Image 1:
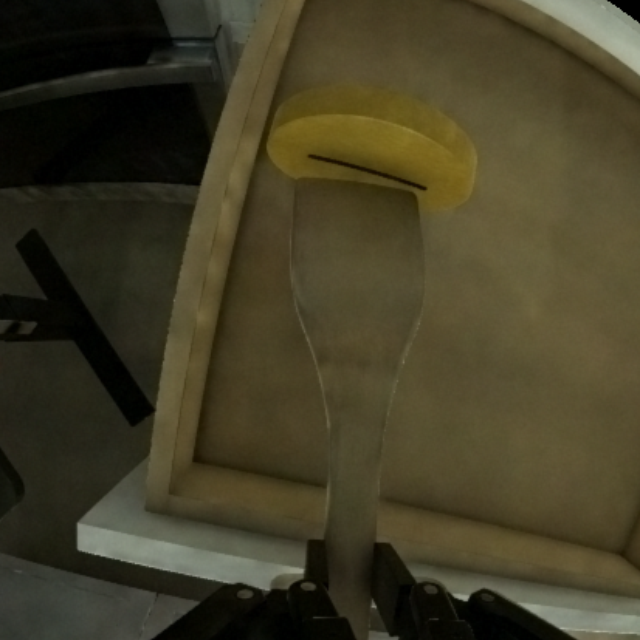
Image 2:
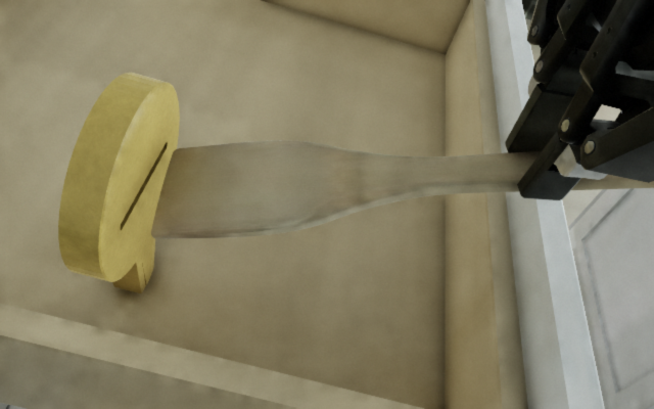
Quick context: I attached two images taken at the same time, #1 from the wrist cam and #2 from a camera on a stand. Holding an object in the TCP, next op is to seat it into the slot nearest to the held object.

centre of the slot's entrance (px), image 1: x=368, y=170
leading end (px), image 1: x=357, y=182
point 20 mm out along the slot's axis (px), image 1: x=361, y=203
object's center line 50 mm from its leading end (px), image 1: x=359, y=264
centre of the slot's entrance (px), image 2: x=145, y=182
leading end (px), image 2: x=161, y=191
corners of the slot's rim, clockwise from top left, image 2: x=167, y=140, x=167, y=147, x=120, y=232, x=119, y=225
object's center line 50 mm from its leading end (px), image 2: x=260, y=185
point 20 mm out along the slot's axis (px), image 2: x=184, y=193
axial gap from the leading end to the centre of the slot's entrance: 9.8 mm
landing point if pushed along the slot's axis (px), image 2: x=142, y=185
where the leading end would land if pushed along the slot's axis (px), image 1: x=360, y=166
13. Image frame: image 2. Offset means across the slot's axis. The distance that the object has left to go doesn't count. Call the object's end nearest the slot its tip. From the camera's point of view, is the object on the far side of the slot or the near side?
The near side
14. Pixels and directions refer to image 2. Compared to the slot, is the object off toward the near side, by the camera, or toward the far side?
Toward the near side, 4.5 mm.
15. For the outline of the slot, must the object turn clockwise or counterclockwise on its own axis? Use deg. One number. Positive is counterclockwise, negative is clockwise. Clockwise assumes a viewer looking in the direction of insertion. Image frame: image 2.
-2
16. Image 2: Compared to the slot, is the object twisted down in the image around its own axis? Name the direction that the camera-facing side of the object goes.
yes
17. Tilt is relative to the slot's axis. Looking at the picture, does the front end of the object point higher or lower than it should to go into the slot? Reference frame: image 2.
lower
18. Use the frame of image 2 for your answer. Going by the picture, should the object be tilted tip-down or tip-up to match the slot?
tip-up
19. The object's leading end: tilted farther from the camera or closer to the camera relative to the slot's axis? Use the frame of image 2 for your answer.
farther
